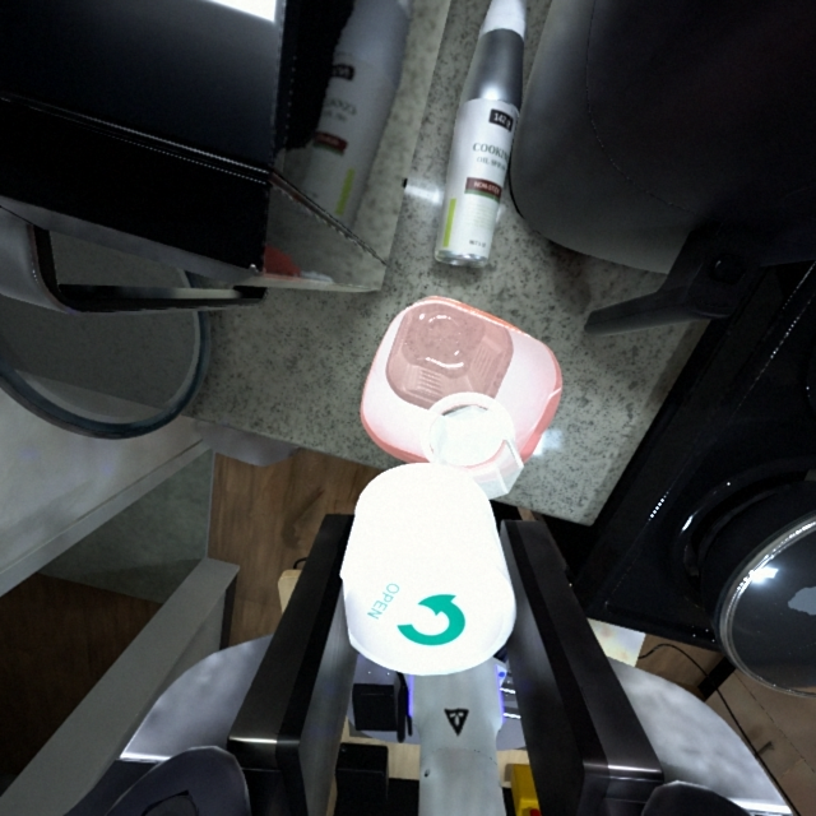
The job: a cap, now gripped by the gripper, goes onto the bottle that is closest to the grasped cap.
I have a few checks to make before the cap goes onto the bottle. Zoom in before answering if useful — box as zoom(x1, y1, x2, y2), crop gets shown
zoom(300, 400, 590, 690)
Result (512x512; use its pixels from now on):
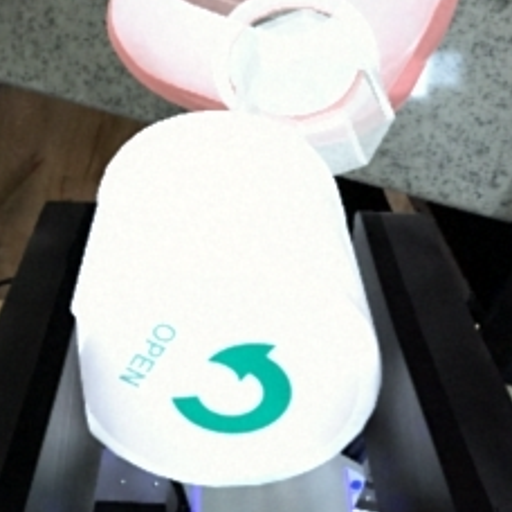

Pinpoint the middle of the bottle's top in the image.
[316, 116]

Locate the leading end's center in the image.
[217, 214]

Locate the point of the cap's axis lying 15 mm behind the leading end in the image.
[215, 311]

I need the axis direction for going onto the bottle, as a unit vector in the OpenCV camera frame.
[0.06, -0.33, 0.94]

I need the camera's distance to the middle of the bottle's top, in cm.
9.6 cm

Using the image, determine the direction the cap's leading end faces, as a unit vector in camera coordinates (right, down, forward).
[0.06, -0.33, 0.94]

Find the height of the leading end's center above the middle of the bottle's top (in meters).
0.022

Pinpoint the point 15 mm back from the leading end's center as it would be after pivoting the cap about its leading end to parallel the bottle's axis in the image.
[215, 310]

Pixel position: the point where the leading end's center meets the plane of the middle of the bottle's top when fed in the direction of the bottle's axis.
[220, 125]

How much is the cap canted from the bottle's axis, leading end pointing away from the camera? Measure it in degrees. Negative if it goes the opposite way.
0

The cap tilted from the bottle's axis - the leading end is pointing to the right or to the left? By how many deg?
0°
